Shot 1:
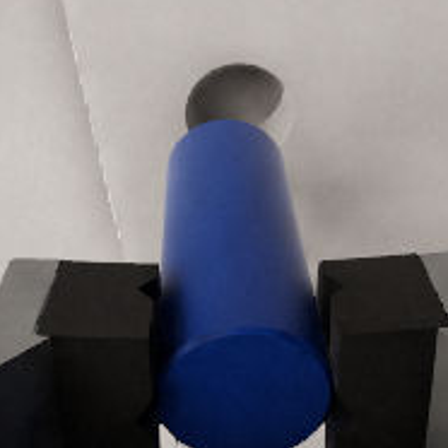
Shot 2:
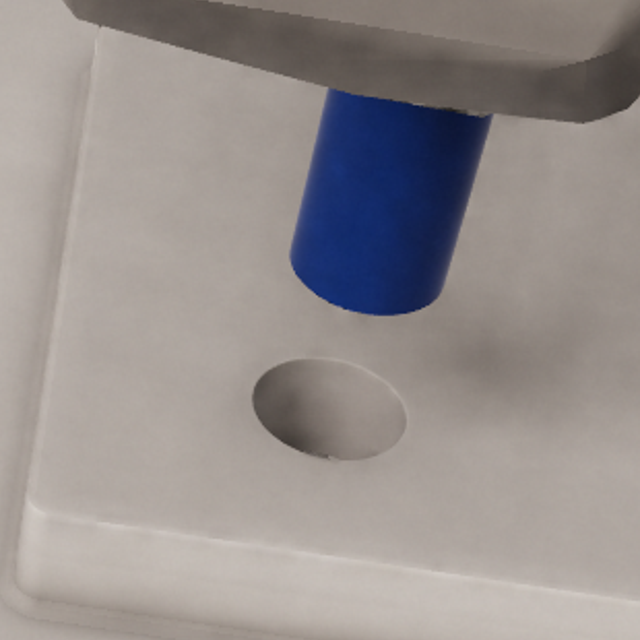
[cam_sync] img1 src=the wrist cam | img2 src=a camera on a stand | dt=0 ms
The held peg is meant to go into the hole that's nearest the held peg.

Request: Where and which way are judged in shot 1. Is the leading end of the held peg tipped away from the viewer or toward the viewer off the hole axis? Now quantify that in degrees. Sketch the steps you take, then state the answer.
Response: Leading end at (225, 172)
30 mm back along its center line: (235, 289)
If it were straight, that would be at (235, 287)
The difference has a component of 2.3 px away from the viewer
At about 7.72 px/mm, that's 2.3 / 7.72 = 0.3 mm
Its tail end leans asin(0.3 / 30) = 1° that way, so its leading end points toward the viewer
So: Toward, 1 degree
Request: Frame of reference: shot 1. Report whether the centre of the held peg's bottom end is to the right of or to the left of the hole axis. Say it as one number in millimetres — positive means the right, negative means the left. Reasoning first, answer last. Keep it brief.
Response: Leading end at (225, 172), hole at (239, 114)
Gap along the axis ≈ 21.0 mm
Pushed straight in, it lands at (220, 116)
Its miss has a component of 18.6 px to the left
Scale that way ≈ 6.33 px/mm
Offset = 18.6 / 6.33 = 2.9 mm
So: -2.9
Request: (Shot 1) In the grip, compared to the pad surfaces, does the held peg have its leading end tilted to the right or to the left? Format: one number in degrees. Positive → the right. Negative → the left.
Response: -1
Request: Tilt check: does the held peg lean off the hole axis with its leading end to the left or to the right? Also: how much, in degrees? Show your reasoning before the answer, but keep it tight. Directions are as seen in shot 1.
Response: Leading end at (225, 172)
30 mm back along its center line: (235, 289)
If it were straight, that would be at (235, 287)
The difference has a component of 0.6 px to the left
At about 9.42 px/mm, that's 0.6 / 9.42 = 0.1 mm
Its tail end leans asin(0.1 / 30) = 0° that way
So: 0 degrees
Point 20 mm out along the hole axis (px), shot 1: (246, 166)
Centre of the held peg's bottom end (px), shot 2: (366, 269)
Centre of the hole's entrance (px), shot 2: (330, 407)
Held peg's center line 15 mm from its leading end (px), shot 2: (398, 147)
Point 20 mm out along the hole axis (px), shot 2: (366, 260)
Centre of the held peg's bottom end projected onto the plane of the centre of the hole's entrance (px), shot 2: (328, 424)
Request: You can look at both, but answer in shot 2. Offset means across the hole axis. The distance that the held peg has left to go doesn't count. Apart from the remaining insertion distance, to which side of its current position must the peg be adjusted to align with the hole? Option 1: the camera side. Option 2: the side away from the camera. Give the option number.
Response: 2
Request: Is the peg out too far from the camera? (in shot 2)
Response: No
